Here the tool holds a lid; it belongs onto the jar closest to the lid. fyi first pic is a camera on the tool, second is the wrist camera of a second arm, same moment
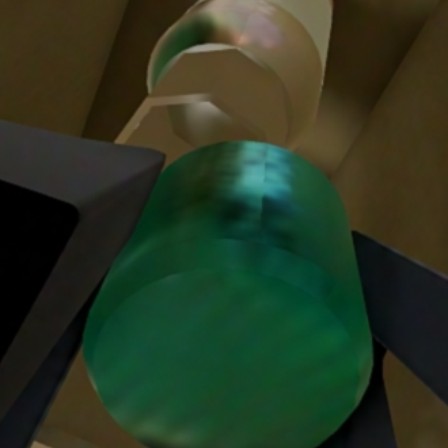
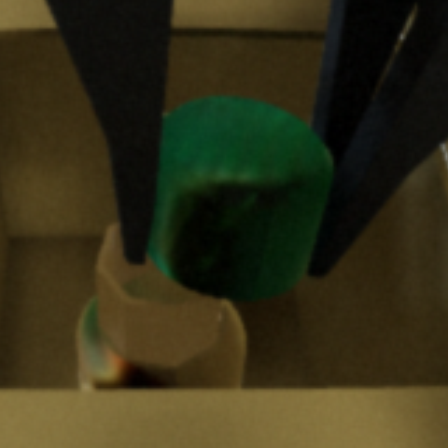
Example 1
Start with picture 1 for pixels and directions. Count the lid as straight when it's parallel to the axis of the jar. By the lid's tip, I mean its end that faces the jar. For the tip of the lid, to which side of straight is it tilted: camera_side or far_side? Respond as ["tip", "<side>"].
["tip", "far_side"]

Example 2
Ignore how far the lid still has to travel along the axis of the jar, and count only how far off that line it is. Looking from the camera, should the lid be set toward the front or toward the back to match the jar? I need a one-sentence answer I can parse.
It should be set toward the front.

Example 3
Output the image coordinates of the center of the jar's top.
(194, 165)

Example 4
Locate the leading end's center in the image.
(244, 235)

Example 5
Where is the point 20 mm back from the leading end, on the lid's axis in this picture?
(233, 354)

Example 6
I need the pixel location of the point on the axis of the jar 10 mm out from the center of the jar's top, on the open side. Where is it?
(174, 205)

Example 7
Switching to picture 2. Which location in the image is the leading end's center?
(226, 240)

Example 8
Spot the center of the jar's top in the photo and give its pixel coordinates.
(163, 256)

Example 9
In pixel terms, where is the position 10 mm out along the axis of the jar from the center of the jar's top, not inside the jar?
(165, 220)

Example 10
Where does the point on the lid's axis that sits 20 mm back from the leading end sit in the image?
(245, 155)

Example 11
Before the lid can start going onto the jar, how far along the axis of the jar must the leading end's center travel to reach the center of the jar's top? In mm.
7 mm

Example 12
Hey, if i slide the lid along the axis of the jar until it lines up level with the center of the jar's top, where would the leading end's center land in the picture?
(223, 265)

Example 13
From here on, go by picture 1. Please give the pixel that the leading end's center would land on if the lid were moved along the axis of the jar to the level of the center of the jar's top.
(253, 204)

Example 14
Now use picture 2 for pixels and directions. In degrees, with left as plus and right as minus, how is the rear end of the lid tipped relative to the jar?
-4°

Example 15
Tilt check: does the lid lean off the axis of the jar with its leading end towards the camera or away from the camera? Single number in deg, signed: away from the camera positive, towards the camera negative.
-7

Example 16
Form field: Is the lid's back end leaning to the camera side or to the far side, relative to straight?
The back end leans 7° to the far side.

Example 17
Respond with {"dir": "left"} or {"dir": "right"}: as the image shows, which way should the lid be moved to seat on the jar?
{"dir": "left"}

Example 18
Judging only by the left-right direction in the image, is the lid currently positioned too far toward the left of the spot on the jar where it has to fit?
No
